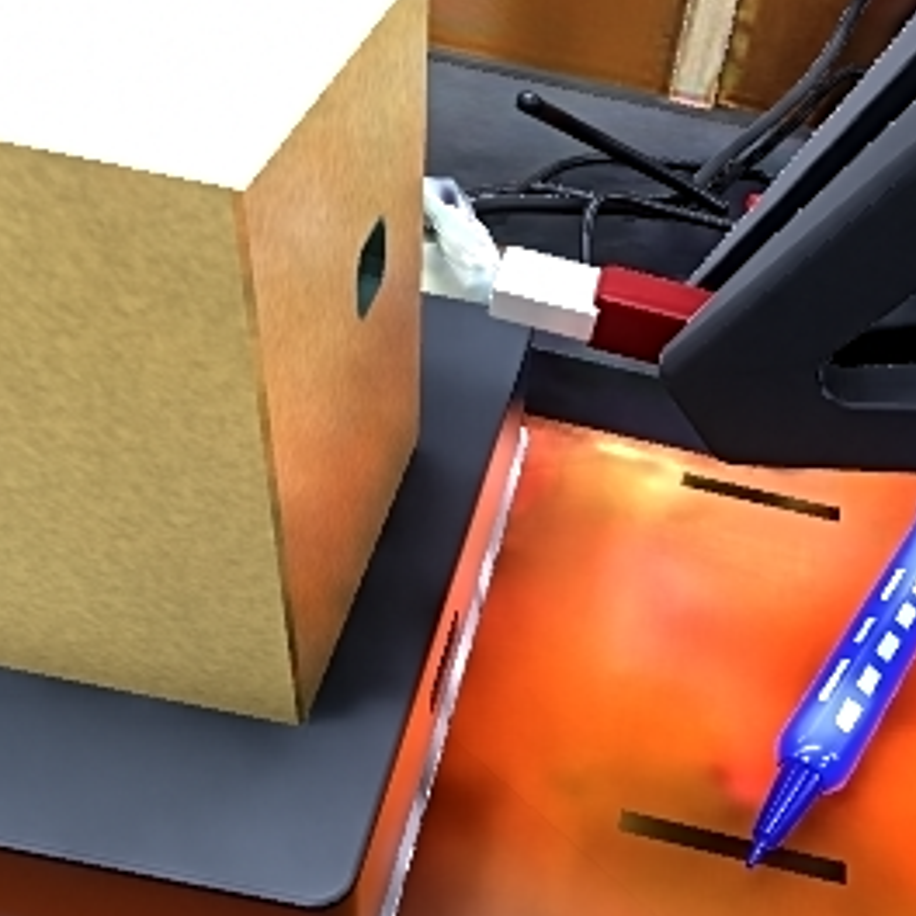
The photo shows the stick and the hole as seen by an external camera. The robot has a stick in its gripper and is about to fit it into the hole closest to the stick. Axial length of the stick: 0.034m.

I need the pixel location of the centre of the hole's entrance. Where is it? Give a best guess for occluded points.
(371, 267)

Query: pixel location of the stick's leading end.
(497, 279)

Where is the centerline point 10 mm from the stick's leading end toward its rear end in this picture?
(594, 304)

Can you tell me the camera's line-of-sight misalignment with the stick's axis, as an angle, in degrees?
85

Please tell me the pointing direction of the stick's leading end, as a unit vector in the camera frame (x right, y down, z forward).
[-0.97, -0.24, -0.05]

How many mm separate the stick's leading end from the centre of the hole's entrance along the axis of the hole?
12 mm

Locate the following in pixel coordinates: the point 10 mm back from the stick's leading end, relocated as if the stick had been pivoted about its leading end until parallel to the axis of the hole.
(595, 299)

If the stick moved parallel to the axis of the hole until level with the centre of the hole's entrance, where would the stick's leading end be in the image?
(379, 255)

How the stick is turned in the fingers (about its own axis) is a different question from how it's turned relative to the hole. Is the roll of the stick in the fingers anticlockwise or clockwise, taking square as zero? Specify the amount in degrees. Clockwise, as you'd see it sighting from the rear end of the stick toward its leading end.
1° anticlockwise

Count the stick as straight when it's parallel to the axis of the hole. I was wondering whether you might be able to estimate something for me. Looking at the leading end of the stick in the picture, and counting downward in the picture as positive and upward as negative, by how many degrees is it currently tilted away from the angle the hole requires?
-3°

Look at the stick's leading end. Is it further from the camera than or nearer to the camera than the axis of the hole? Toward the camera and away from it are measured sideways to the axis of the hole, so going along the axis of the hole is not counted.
further

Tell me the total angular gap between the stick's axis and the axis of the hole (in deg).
4
